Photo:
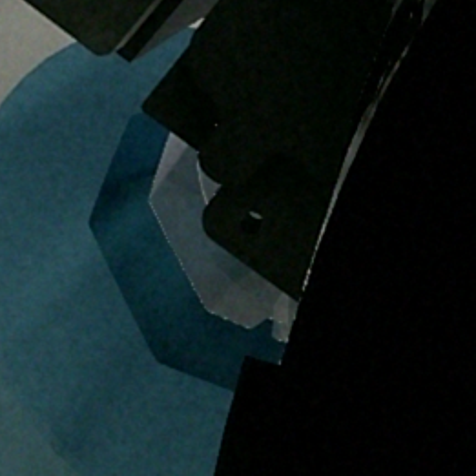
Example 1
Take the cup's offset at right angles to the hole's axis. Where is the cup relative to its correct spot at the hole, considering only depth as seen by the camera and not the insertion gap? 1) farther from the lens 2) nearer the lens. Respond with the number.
1
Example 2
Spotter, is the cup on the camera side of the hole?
No
